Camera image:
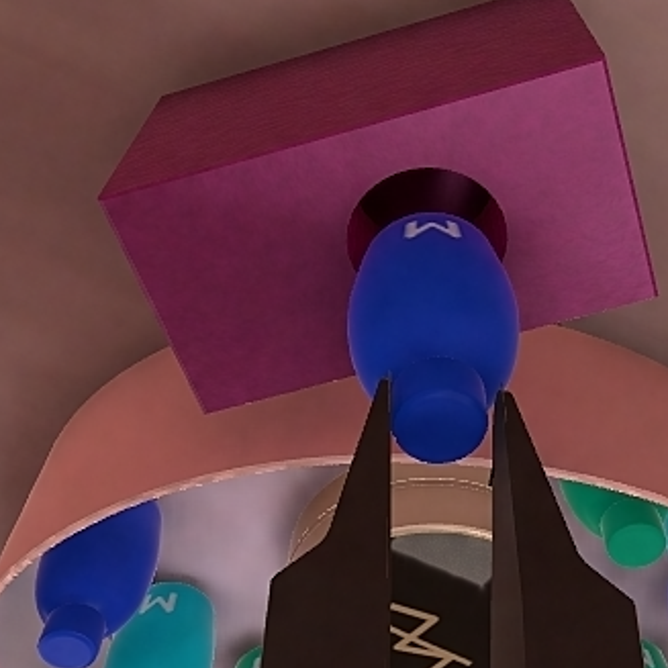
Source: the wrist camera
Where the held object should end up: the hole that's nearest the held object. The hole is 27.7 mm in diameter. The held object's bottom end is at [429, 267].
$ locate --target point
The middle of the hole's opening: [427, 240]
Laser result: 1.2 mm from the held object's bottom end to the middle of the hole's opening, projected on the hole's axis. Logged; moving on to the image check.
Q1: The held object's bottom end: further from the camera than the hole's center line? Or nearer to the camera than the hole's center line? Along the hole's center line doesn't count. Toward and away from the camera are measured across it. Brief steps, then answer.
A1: Leading end at [429, 267], hole at [427, 240]
Gap along the axis ≈ 1.2 mm
Pushed straight in, it lands at [429, 264]
Its miss has a component of 24.1 px further from the camera
Scale that way ≈ 4.99 px/mm
Offset = 24.1 / 4.99 = 4.8 mm
Final answer: further
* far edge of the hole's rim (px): [431, 308]
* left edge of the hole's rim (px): [346, 245]
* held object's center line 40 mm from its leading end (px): [439, 424]
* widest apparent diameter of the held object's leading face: 135 px
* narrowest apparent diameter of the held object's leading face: 114 px
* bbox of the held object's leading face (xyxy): [362, 208, 496, 323]
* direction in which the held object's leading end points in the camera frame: [-0.05, -0.42, 0.90]
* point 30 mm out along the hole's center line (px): [433, 343]
